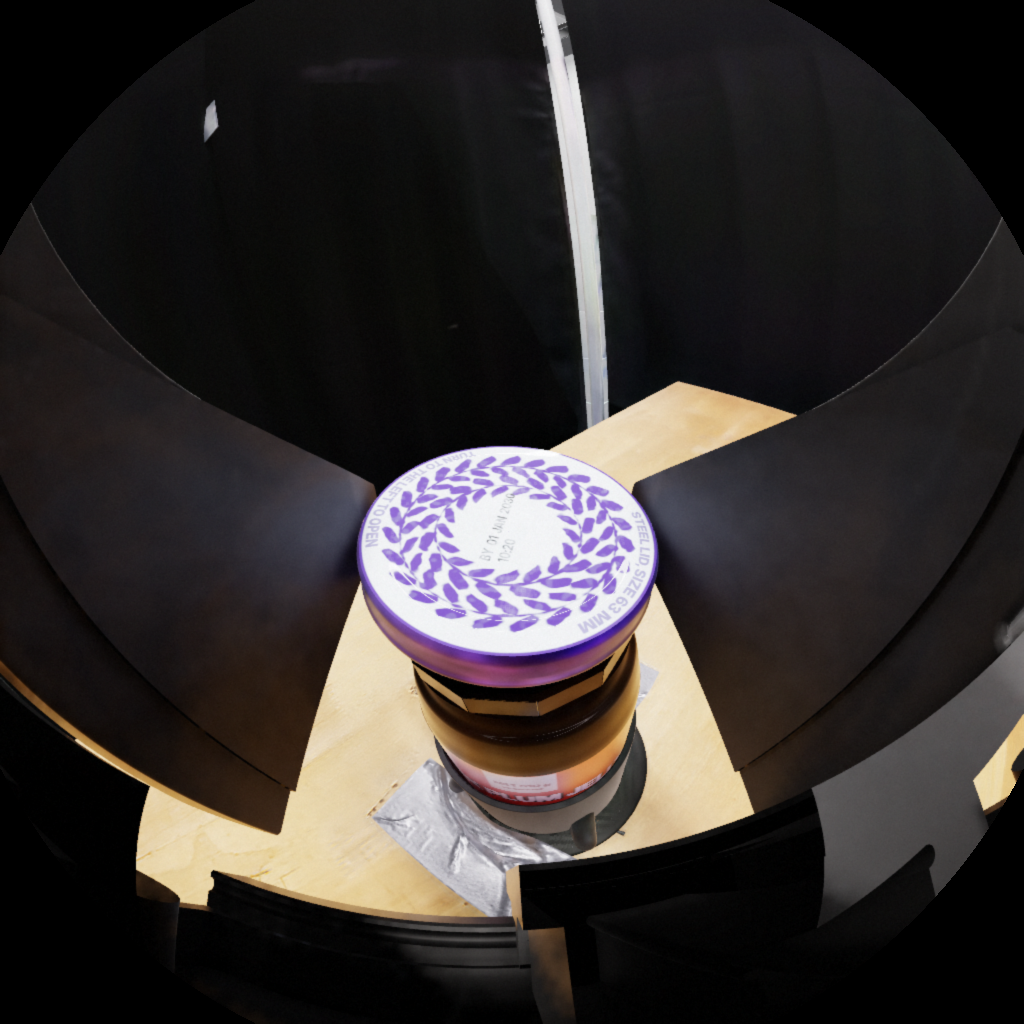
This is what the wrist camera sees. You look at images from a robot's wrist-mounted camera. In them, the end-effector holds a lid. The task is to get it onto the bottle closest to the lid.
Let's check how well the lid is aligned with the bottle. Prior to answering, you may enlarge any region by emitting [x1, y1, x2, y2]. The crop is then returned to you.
[250, 300, 700, 750]
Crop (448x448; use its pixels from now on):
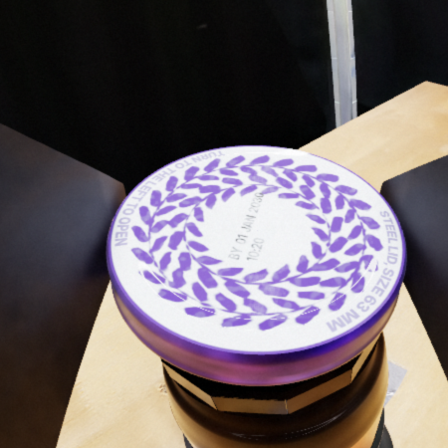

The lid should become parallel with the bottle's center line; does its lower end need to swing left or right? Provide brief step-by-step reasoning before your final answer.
Lower end at [256, 252]
10 mm back along its center line: [257, 219]
If it were straight, that would be at [250, 217]
The difference has a component of 6.5 px right
At about 4.71 px/mm, that's 6.5 / 4.71 = 1.4 mm
Its back end leans asin(1.4 / 10) = 8° that way, so its lower end points left
Answer: Right

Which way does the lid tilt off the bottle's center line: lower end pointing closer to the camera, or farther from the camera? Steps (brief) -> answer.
If it were straight, the lid would be seen about 49° from end-on
It's seen about 44° from end-on
Its back end leans 49 - 44 = 5° closer to the camera, so its lower end points farther from the camera
Answer: Farther

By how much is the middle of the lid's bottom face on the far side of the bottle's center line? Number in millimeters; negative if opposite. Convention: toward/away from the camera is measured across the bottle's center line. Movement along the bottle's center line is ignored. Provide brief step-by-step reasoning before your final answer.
Lower end at [256, 252], bottle at [263, 295]
Gap along the axis ≈ 14.9 mm
Pushed straight on, it lands at [263, 295]
Its miss has a component of 0.1 px closer to the camera
Scale that way ≈ 2.89 px/mm
Offset = 0.1 / 2.89 = 0.0 mm
Answer: 0.0

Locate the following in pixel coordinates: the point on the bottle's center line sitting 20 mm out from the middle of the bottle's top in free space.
[252, 234]

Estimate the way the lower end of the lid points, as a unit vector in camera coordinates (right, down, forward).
[-0.03, 0.77, 0.64]

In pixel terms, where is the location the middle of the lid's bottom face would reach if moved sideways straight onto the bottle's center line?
[255, 252]
